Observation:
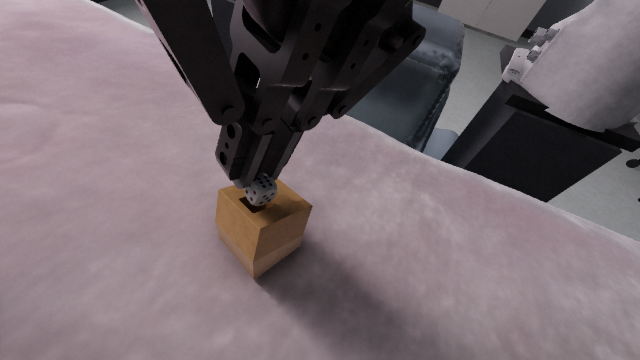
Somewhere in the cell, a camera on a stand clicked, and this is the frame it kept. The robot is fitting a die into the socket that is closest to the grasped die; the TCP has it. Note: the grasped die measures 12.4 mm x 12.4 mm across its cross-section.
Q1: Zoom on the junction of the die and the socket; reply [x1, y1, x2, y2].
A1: [200, 140, 300, 240]
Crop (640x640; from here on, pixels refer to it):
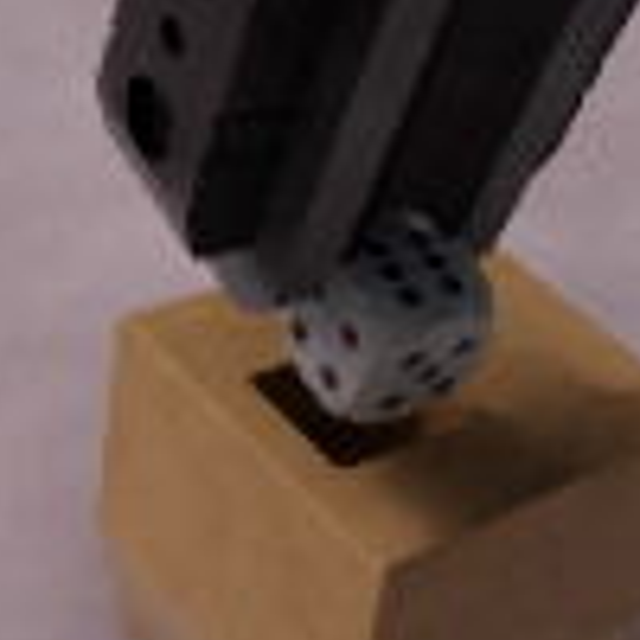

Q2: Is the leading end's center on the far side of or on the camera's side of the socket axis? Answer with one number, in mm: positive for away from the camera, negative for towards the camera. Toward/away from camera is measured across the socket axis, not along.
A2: 0

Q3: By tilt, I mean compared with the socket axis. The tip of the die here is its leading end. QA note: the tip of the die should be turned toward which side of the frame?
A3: Right

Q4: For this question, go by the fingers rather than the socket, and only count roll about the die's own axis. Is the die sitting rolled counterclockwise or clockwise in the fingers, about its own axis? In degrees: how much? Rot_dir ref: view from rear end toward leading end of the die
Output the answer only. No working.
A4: clockwise, 1°

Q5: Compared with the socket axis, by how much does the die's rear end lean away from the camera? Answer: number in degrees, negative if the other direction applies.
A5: -11

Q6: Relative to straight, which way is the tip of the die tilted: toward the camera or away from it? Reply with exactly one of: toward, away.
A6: away
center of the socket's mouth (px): (359, 399)
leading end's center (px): (365, 364)
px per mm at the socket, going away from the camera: 7.2
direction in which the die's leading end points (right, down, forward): [-0.45, 0.66, 0.60]
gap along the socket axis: 3 mm
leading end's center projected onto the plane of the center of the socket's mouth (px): (359, 397)
